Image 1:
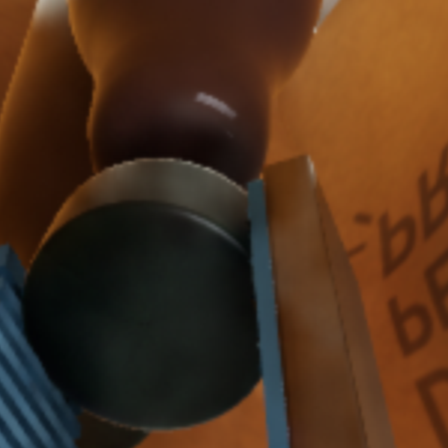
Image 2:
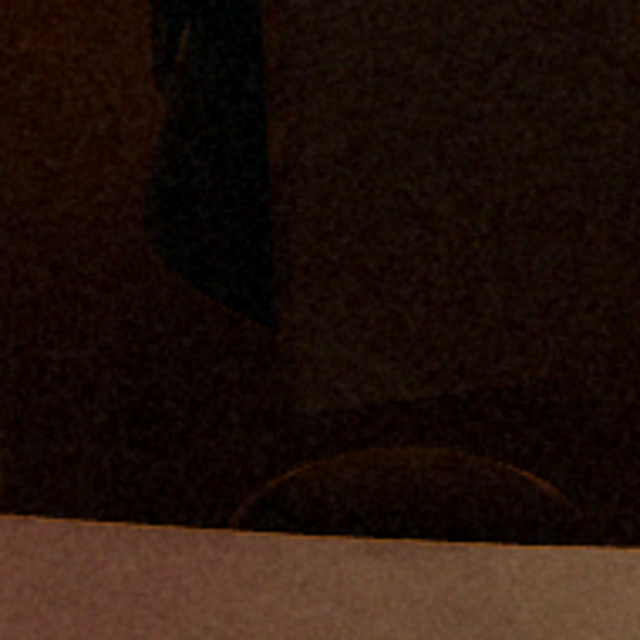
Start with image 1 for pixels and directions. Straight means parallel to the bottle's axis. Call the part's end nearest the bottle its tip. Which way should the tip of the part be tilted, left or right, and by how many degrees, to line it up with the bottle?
Left, 6 degrees

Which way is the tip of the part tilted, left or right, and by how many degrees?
Right, 6 degrees

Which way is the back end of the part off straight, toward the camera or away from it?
Toward the camera, by 13°.

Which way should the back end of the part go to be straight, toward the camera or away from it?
Away from the camera, by 13°.

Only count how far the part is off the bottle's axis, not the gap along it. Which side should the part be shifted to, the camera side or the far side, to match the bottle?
The camera side, 3.2 mm.

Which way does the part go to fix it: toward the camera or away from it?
Toward the camera, 3.2 mm.

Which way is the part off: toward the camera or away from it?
Away from the camera, 3.2 mm.
